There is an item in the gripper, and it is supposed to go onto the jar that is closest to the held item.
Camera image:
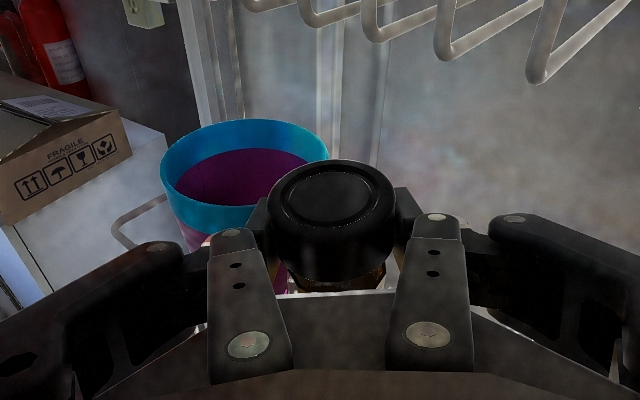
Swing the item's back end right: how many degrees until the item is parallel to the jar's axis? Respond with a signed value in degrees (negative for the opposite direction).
7

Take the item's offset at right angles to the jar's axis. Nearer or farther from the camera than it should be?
farther

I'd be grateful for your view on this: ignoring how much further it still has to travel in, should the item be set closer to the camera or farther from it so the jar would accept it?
closer

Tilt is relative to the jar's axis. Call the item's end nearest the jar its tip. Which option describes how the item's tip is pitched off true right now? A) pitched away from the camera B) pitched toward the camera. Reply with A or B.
A
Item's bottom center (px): (334, 235)
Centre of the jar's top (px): (336, 260)
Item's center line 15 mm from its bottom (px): (331, 204)
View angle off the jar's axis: 44°
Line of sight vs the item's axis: 45°
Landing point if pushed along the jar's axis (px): (333, 256)
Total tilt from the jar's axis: 7°
